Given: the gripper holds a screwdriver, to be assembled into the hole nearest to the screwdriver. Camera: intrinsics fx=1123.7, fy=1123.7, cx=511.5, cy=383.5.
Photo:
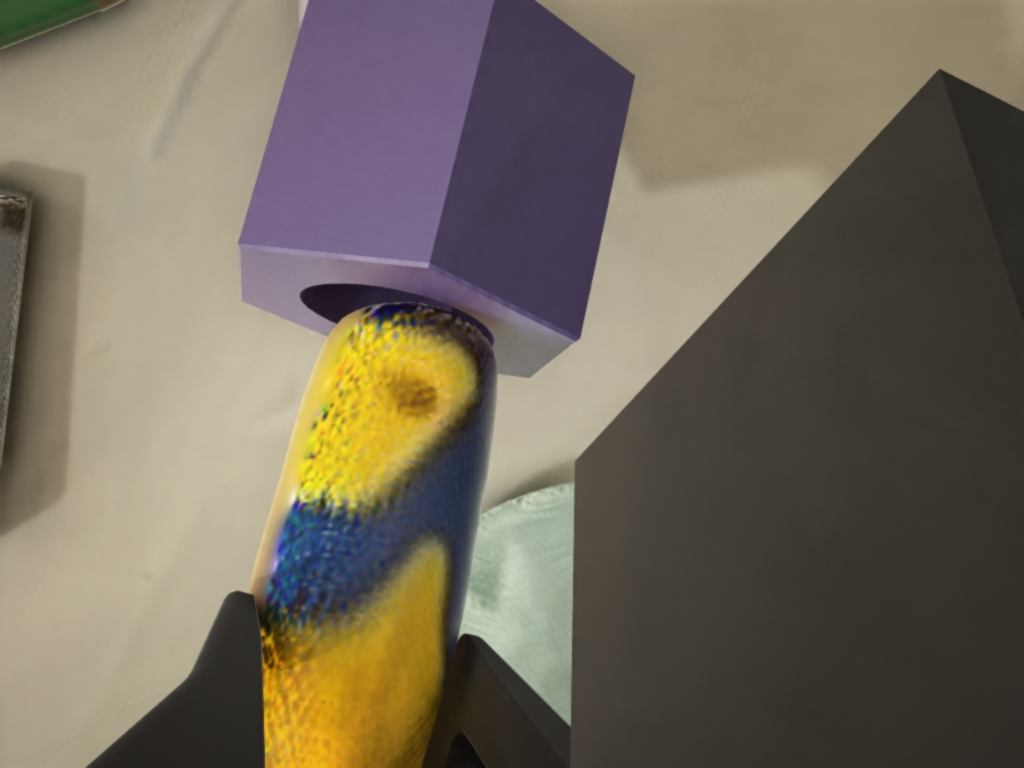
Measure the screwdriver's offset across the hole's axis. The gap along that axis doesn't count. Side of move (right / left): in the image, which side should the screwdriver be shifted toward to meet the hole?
Left
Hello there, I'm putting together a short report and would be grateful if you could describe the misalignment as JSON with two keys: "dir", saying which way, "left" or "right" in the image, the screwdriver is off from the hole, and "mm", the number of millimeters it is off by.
{"dir": "right", "mm": 3.7}
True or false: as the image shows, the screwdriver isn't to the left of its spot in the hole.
True
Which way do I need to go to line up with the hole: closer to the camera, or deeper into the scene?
Deeper into the scene.
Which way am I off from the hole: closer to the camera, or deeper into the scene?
Closer to the camera.
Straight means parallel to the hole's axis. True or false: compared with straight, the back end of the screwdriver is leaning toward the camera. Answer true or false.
true
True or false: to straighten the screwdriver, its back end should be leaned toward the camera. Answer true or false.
false
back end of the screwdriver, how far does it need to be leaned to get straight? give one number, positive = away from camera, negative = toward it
+11°
